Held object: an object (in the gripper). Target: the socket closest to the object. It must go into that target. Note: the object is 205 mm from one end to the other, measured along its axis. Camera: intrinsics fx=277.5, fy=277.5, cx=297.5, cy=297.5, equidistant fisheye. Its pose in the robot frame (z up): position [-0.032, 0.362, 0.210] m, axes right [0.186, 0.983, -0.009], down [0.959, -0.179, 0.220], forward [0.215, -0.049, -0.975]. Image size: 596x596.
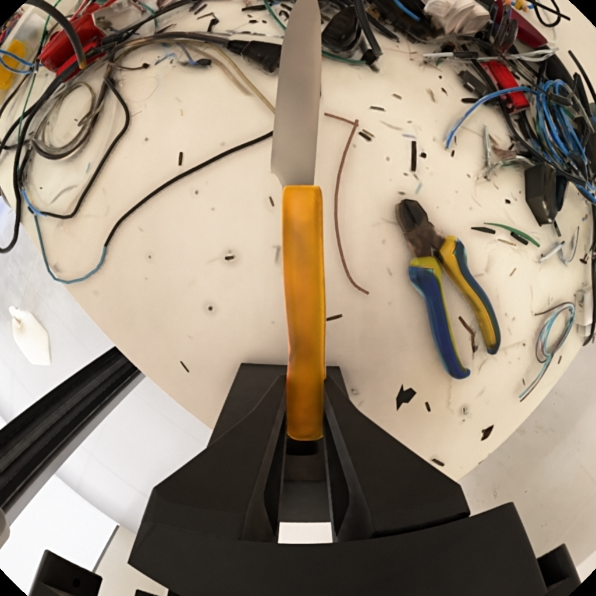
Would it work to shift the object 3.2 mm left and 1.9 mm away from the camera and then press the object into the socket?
No. Tilt the object's rear end 3.0° right, pivoting on its leading end. Then make that move, and guide it straight in.
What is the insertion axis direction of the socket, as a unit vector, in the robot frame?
[0.98, -0.22, 0.00]
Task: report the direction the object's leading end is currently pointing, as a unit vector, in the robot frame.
[0.99, -0.17, 0.00]
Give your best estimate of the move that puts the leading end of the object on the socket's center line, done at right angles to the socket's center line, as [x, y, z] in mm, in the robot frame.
[-0.7, -3.0, -2.0]
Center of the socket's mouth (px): (298, 446)
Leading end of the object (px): (306, 436)
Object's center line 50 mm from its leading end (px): (305, 333)
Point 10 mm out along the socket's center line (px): (299, 431)
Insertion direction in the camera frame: [-0.04, 0.97, 0.22]
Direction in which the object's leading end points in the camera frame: [0.02, 0.97, 0.22]
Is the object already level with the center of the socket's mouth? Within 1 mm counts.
No
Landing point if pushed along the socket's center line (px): (305, 449)
